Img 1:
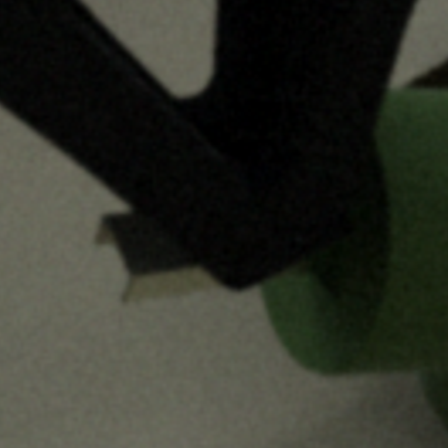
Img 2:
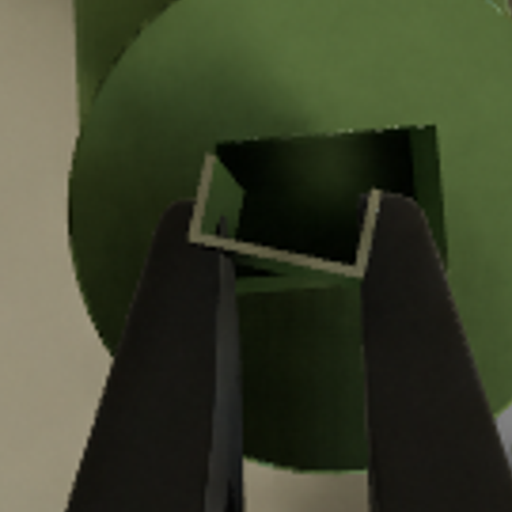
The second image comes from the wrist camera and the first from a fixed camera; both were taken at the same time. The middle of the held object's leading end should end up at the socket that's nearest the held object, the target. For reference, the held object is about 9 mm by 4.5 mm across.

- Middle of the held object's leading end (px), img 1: [310, 230]
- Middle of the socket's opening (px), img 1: [318, 231]
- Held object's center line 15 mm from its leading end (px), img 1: [194, 247]
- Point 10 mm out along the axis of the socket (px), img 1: [242, 231]
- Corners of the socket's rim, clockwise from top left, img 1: [303, 164], [354, 227], [333, 299], [284, 235]
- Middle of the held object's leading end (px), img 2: [299, 240]
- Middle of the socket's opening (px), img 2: [332, 209]
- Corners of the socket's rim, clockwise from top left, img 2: [214, 142], [436, 124], [449, 276], [227, 294]
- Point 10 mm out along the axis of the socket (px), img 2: [344, 214]
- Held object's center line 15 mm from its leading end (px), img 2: [290, 226]
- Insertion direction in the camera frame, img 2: [0.00, 0.04, 1.00]
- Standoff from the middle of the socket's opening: 3 mm
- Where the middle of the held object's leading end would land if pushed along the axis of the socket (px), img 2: [296, 238]
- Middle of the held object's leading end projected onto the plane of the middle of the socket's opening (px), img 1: [330, 230]
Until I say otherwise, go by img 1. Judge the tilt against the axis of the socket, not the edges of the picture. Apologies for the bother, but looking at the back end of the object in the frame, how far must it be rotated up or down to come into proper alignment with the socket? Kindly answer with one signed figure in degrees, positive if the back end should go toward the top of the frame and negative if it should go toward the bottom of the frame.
+7°
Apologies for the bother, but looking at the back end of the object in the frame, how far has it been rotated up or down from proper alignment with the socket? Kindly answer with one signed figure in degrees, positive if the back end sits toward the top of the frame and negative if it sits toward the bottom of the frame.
-7°
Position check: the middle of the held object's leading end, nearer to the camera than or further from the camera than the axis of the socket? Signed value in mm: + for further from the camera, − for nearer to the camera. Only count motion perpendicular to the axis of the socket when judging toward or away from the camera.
-3
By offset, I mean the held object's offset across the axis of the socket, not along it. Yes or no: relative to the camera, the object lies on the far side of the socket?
No
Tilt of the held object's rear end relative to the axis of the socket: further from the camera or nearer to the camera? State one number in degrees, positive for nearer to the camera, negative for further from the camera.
1
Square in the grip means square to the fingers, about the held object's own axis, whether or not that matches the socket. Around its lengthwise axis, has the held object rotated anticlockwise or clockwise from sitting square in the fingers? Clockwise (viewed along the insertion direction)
Clockwise
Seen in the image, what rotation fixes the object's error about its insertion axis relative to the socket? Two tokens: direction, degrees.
anticlockwise 17
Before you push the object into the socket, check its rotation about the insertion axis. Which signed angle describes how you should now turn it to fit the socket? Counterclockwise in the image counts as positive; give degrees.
+17°
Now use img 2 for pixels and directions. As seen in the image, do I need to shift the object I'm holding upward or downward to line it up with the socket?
upward
